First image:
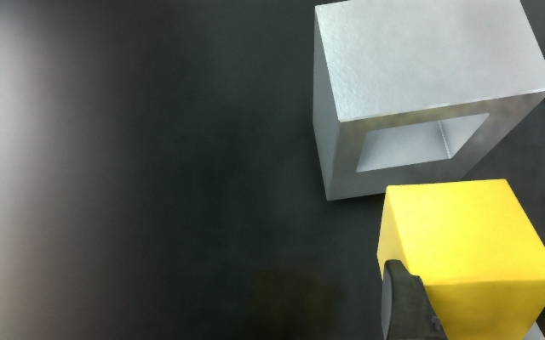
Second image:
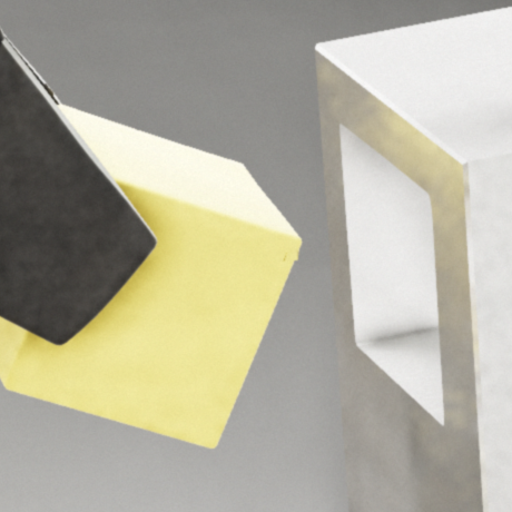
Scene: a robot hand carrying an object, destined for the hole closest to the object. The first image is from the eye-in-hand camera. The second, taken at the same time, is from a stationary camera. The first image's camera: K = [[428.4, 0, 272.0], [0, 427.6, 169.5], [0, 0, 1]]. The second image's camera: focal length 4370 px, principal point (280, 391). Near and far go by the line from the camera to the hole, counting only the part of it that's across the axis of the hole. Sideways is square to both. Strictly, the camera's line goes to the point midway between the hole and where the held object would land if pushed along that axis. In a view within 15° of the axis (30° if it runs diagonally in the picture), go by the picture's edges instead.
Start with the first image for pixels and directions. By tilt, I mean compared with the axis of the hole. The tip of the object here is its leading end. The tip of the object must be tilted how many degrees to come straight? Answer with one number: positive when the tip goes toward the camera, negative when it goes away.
+27°
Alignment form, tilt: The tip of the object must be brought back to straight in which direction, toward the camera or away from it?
The tip must be brought back 27° toward the camera.
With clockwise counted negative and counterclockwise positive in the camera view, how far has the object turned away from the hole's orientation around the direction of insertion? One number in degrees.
-2°
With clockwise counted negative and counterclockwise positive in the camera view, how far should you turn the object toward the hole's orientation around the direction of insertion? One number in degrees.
+2°
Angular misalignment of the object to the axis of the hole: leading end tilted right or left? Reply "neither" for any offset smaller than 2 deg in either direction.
Left
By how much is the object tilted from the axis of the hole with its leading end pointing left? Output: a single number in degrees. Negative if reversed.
4
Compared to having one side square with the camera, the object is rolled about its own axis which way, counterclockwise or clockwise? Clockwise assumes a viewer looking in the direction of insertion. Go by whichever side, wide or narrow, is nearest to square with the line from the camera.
Clockwise
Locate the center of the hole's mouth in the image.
(415, 146)
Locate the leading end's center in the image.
(435, 219)
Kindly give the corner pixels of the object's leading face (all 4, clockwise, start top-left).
(386, 183), (507, 177), (477, 249), (375, 254)
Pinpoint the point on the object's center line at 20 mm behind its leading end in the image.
(455, 272)
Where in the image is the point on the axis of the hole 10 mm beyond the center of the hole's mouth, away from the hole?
(422, 173)
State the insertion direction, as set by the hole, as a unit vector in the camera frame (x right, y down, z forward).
[-0.13, -0.93, 0.35]
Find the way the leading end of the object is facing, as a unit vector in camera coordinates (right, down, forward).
[0.00, -0.68, 0.73]
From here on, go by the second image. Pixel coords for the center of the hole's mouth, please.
(391, 272)
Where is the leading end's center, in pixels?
(232, 305)
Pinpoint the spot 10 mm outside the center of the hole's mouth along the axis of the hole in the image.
(330, 285)
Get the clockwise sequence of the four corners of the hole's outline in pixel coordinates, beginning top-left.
(339, 120), (430, 195), (445, 428), (355, 344)
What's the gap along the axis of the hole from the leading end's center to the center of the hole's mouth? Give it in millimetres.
26 mm
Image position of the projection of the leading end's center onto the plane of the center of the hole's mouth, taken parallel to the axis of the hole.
(392, 272)
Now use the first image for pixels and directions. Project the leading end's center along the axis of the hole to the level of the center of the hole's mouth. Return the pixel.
(415, 145)
